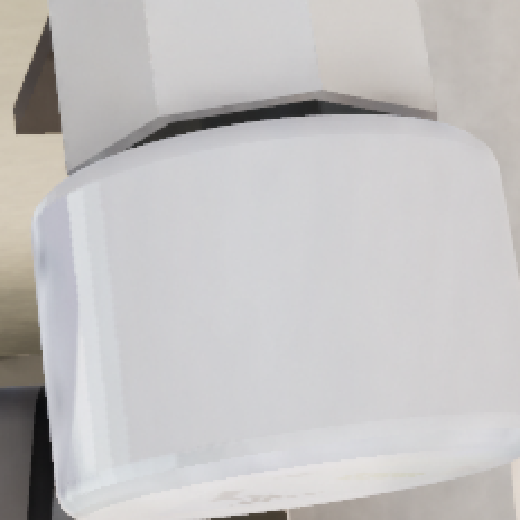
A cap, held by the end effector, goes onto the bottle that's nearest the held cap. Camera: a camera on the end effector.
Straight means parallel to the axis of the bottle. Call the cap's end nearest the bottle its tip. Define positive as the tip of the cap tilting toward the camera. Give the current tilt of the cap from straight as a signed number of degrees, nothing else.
3

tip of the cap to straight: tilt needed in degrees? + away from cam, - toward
+3°

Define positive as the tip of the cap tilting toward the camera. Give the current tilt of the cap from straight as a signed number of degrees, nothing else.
3
